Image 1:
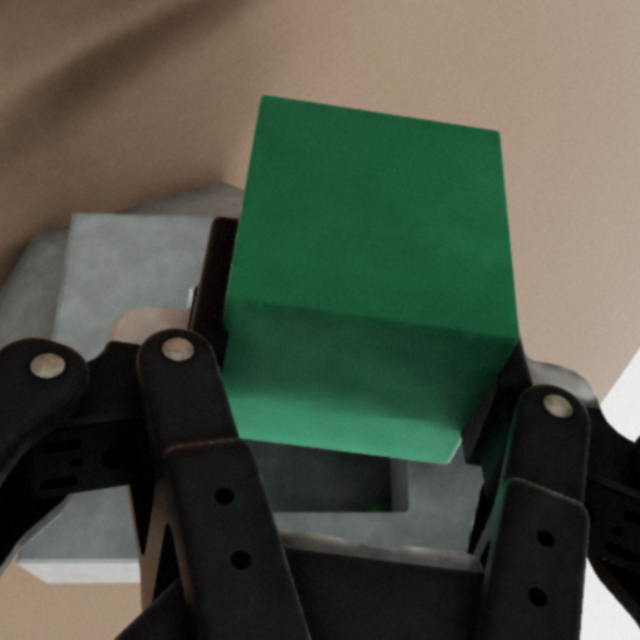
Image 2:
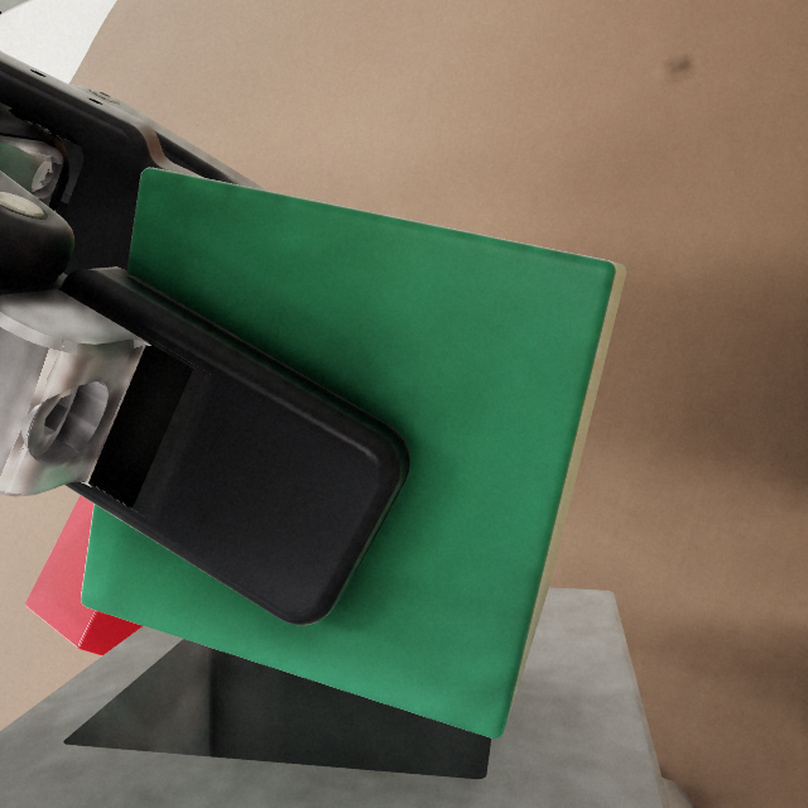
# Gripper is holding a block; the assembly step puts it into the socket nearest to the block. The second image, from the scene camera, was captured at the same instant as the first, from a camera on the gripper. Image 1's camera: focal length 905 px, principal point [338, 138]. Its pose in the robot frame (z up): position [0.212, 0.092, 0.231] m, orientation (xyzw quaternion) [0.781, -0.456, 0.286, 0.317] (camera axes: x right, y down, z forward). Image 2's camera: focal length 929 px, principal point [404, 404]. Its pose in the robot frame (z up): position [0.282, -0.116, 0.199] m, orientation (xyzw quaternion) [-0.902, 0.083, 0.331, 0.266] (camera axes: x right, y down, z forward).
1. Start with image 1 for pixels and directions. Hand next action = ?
Swing the block's tail end 3 degrees left and 12 degrees closer to the camera, pivoting on its leading end. Roll it 5 degrees counterclockwise, as seen from its tail end. Shift the block 7.9 mm left and 7.5 mm closer to the camera. Then slide it straight in.
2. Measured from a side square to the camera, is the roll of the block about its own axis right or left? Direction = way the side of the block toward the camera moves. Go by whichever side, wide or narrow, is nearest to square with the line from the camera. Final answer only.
Right
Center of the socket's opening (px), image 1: [292, 393]
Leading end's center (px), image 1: [337, 345]
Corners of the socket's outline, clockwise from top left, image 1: [188, 287], [397, 291], [409, 512], [170, 512]
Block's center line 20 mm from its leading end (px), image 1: [352, 293]
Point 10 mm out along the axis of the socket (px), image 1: [294, 379]
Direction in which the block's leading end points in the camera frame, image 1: [-0.16, 0.69, 0.71]
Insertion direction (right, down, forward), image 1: [-0.08, 0.53, 0.84]
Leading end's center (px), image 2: [348, 595]
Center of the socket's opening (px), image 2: [318, 679]
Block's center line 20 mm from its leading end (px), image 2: [377, 448]
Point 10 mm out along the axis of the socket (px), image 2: [318, 610]
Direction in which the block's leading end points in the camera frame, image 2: [-0.20, 0.96, 0.19]
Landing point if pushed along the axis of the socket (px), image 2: [347, 708]
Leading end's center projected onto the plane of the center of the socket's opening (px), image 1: [332, 367]
